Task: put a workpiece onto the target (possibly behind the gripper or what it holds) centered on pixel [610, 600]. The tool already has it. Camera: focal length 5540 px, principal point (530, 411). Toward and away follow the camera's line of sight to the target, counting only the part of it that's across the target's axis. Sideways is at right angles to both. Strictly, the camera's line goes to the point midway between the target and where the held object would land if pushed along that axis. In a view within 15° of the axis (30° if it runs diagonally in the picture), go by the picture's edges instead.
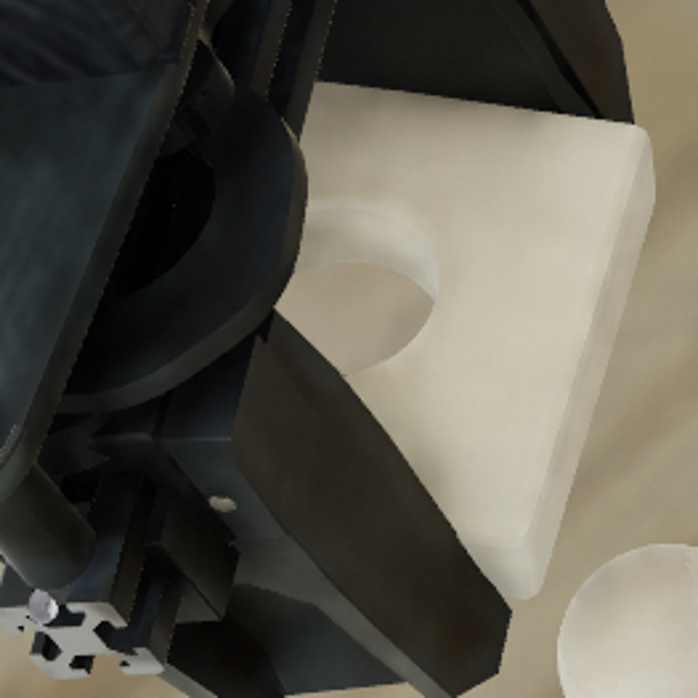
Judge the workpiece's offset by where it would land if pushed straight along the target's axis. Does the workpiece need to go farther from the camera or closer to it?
Closer to the camera, by 6.1 mm.
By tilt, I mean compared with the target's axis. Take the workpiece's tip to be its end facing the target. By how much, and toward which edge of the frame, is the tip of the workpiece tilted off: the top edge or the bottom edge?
19° toward the bottom edge
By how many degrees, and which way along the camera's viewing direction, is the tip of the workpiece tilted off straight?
22° away from the camera
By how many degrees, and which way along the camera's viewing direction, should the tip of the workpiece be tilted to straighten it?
22° toward the camera
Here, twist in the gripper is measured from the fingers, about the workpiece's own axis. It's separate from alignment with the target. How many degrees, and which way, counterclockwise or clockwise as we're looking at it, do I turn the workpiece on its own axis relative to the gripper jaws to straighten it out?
3 degrees counterclockwise
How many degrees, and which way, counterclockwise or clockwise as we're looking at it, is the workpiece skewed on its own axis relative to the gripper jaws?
3 degrees clockwise
